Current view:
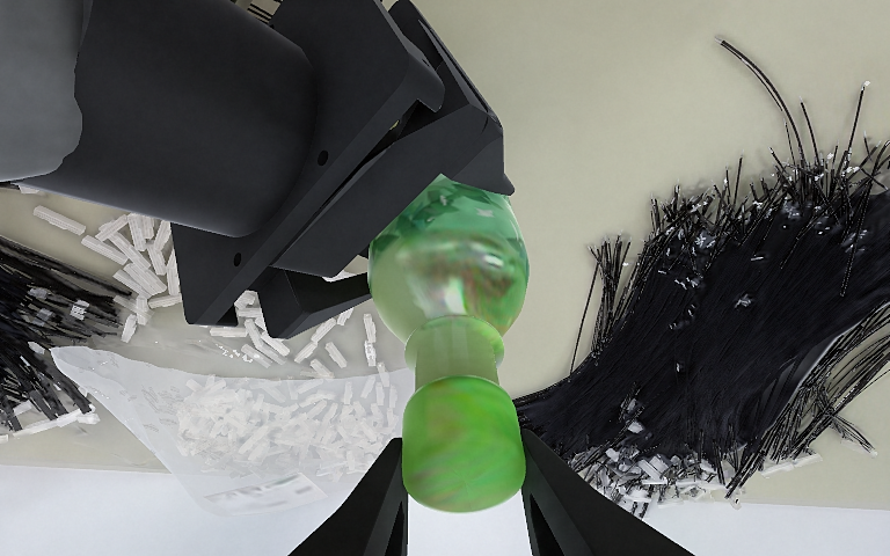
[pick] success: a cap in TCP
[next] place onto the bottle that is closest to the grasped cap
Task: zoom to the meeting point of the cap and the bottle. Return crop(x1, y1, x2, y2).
crop(380, 356, 580, 556)
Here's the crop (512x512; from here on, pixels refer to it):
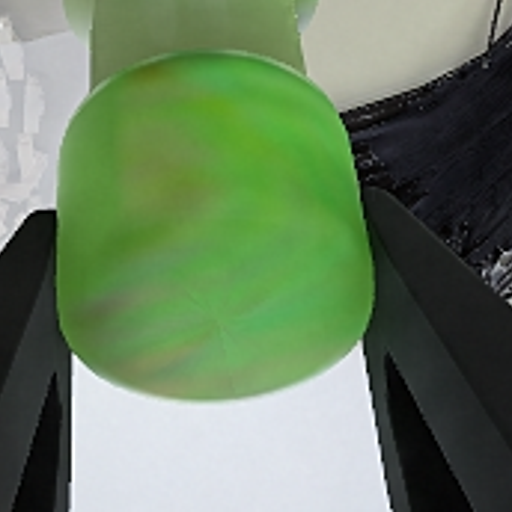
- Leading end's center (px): (203,152)
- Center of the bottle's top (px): (200,112)
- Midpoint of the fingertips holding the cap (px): (210,247)
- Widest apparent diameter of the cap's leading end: 287 px
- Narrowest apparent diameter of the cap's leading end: 197 px
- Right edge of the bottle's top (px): (312,106)
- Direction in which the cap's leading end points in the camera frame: [-0.04, -0.51, 0.86]
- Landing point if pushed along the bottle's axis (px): (200,108)
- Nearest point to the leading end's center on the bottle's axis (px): (203,156)
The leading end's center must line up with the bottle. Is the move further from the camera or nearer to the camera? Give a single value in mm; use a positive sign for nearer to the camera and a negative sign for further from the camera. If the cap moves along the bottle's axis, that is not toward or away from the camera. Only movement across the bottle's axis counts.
-0.7
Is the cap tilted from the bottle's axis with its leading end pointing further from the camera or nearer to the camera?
Further
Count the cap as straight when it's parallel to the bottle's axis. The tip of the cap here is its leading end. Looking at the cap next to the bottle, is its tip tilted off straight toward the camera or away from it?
Its tip is tilted off away from the camera.
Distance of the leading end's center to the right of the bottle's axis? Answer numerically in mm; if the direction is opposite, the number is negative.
0.0
